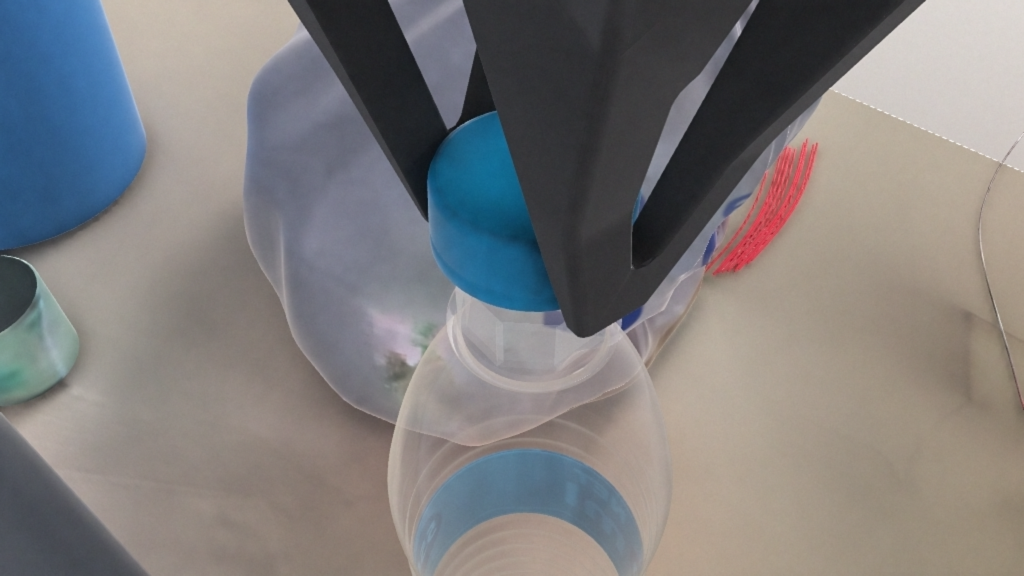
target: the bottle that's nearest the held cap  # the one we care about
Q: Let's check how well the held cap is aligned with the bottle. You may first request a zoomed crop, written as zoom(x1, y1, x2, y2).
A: zoom(370, 110, 700, 440)
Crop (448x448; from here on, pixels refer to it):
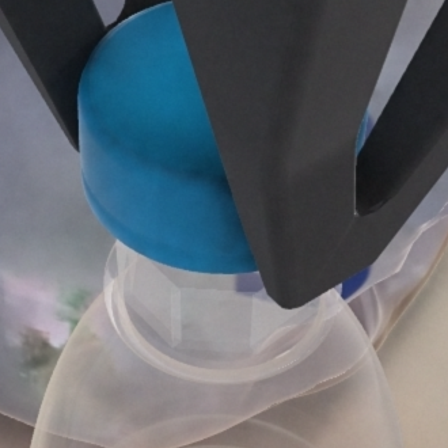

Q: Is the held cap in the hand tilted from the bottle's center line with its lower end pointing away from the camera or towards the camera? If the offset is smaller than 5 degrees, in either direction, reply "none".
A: none

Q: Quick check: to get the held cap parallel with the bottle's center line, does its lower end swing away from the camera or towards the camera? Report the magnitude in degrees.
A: Away, 1 degree

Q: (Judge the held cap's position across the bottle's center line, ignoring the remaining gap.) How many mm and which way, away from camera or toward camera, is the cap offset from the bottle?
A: 1.7 mm away from the camera.

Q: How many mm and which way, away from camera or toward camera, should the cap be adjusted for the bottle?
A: 1.7 mm toward the camera.

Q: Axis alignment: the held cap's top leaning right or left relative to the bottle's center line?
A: Right
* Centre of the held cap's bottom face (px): (218,170)
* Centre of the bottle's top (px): (223,216)
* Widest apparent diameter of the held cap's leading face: 274 px
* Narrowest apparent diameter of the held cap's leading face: 197 px
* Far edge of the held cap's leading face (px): (221,79)
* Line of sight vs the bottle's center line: 41 degrees
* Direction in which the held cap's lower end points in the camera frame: [-0.02, 0.65, 0.76]
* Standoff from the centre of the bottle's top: 6.4 mm
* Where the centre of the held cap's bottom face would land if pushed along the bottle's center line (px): (218,206)
